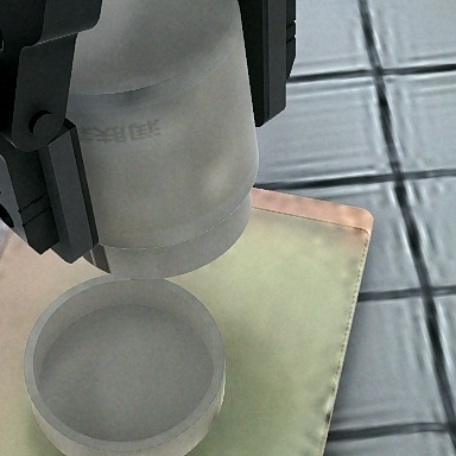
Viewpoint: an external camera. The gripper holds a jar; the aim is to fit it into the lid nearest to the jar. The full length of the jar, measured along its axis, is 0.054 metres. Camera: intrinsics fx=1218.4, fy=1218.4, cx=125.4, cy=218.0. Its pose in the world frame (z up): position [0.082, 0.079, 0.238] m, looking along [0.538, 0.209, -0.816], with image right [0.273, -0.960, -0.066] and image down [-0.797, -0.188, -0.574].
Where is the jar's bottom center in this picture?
(159, 210)
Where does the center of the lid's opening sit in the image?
(123, 357)
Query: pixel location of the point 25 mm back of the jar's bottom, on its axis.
(141, 127)
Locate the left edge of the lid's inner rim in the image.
(32, 367)
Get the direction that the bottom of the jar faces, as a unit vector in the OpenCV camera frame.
[0.17, 0.70, 0.70]
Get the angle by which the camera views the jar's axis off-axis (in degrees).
45.9
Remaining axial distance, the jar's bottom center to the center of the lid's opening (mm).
25.5 mm
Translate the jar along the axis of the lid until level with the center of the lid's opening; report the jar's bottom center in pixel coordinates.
(163, 271)
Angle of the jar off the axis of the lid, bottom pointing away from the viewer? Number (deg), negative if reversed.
-10.3
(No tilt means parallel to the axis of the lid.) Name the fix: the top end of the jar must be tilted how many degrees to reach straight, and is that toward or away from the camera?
10.3 degrees toward the camera
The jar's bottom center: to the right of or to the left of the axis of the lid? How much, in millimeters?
11.6 mm right
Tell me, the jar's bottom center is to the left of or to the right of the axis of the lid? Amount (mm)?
11.6 mm right
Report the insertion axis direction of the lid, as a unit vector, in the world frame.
[0.00, 0.00, -1.00]
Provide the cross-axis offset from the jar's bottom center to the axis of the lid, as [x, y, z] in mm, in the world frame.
[-25.2, 2.9, 0.0]
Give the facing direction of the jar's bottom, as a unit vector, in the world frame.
[-0.13, -0.15, -0.98]
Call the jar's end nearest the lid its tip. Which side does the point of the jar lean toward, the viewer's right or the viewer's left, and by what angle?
The viewer's right, 5.3°
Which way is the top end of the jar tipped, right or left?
It's tipped left.
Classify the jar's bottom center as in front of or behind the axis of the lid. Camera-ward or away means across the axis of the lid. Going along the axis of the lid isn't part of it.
Behind
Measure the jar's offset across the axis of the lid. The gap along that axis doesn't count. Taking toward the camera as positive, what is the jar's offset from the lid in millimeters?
-22.6 mm
